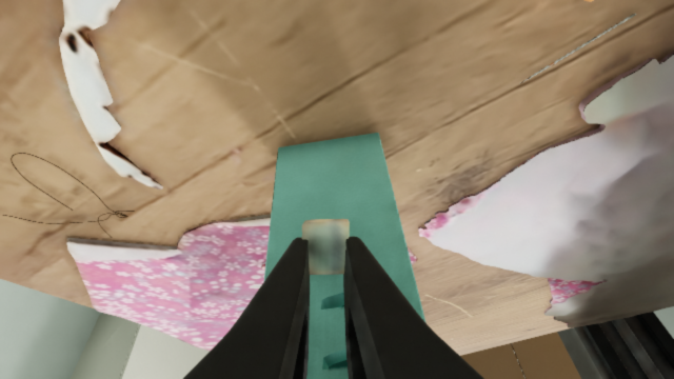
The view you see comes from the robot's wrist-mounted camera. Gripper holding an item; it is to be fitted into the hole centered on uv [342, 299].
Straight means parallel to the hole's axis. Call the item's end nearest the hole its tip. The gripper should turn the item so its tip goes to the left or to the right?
So the tip goes to the right.
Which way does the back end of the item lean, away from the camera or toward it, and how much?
Away from the camera, 10 degrees.
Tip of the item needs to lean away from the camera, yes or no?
Yes
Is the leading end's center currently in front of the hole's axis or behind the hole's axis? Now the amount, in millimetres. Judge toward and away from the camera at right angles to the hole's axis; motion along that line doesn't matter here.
In front, 10 mm
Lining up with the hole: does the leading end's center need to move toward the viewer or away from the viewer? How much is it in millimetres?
Away, 10 mm
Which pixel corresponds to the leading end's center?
[325, 272]
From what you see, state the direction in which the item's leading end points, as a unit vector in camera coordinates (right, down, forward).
[-0.02, 0.84, 0.55]
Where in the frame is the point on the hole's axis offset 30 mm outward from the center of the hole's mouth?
[327, 250]
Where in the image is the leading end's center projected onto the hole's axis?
[324, 238]
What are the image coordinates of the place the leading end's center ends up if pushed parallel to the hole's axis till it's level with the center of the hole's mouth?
[344, 329]
